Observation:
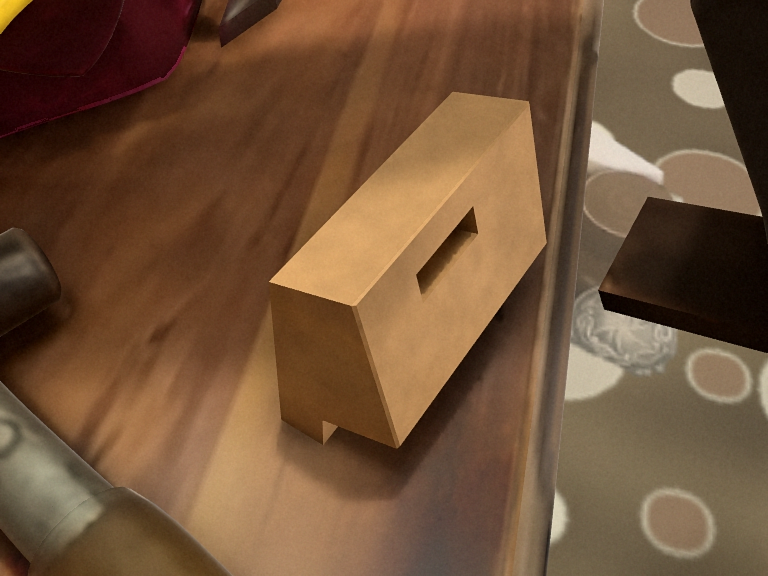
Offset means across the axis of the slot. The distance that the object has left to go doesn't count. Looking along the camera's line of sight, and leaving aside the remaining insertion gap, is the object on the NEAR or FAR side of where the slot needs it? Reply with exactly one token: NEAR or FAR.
NEAR

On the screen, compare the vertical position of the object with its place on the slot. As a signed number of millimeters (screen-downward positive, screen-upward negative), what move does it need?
+7 mm

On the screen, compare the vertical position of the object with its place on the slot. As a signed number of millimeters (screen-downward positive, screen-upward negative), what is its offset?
-7 mm

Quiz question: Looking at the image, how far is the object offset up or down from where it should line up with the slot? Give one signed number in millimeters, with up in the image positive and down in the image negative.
+7 mm

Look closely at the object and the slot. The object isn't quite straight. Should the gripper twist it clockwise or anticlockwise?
clockwise
